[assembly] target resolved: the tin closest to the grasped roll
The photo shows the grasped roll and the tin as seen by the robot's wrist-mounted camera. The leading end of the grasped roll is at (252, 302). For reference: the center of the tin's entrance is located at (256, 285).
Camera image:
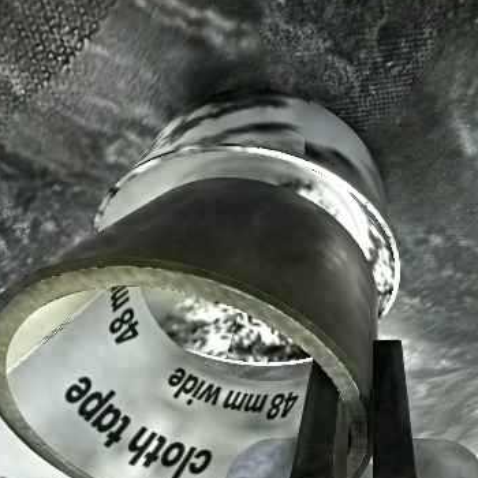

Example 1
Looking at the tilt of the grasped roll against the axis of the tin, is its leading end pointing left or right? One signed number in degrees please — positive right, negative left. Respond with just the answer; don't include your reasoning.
+10

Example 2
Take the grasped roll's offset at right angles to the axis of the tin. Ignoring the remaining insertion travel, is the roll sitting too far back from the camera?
No.

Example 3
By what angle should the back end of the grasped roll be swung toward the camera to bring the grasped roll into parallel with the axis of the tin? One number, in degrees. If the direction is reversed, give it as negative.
-10

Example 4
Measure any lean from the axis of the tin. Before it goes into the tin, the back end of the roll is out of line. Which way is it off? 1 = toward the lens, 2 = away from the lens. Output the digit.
1
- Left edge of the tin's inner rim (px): (98, 257)
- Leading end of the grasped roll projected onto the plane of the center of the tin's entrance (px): (260, 265)
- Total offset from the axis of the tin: 12 mm
